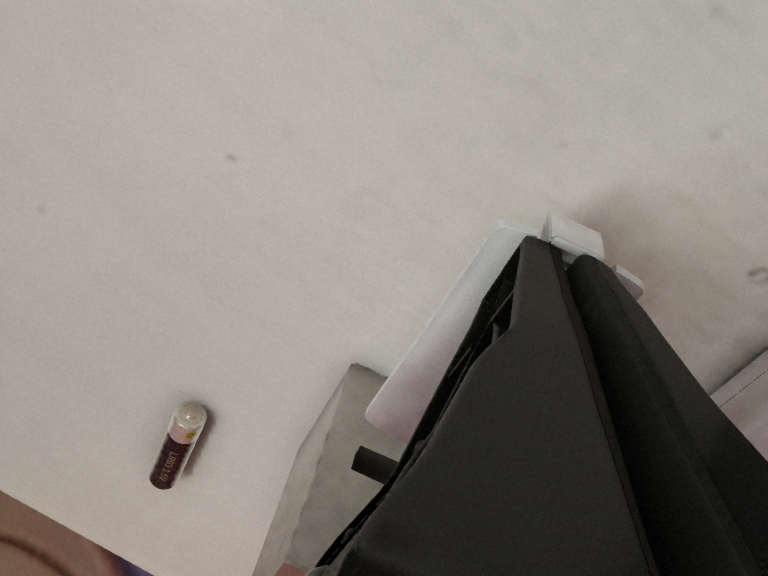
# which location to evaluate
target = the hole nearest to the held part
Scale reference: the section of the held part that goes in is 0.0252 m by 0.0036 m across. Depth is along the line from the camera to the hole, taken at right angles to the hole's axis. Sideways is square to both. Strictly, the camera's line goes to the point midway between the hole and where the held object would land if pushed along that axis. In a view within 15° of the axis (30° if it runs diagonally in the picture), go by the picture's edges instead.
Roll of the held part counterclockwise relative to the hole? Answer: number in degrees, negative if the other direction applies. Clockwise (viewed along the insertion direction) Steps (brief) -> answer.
Across its leading end, its midline runs from (375, 426) to (455, 458)
Matched to the hole, that would run from (375, 424) to (455, 459)
So it's rolled about 2° counterclockwise
Answer: 2
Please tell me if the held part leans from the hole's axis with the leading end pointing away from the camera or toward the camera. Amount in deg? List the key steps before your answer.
If it were straight, the held part would be seen about 40° from end-on
It's seen about 37° from end-on
Its rear end leans 40 - 37 = 3° toward the camera, so its leading end points away from the camera
Answer: Away, 3°
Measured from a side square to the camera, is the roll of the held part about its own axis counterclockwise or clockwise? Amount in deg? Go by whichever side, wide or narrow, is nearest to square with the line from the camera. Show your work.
Across its leading end, its midline runs from (375, 426) to (455, 458)
Square to the camera, that would run from (381, 413) to (449, 471)
So it's rolled about 24° counterclockwise
Answer: Counterclockwise, 24°
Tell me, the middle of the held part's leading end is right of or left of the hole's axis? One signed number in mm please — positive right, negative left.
-4.0
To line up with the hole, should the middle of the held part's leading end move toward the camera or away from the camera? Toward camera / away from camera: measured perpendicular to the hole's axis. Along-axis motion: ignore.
Away
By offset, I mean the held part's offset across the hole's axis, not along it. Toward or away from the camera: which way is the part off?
Toward the camera
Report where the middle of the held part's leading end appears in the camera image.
(415, 442)
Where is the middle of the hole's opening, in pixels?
(406, 480)
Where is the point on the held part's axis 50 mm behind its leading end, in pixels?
(536, 297)
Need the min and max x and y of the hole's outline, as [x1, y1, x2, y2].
[350, 444, 460, 516]
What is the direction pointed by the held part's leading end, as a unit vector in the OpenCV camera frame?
[-0.36, 0.61, 0.71]
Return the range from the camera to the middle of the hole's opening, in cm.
19.8 cm
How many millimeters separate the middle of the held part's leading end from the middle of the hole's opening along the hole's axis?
35.4 mm
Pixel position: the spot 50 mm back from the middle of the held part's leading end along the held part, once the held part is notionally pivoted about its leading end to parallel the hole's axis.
(540, 288)
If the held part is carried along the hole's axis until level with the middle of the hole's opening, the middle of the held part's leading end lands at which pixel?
(355, 516)
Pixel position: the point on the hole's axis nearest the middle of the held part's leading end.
(470, 406)
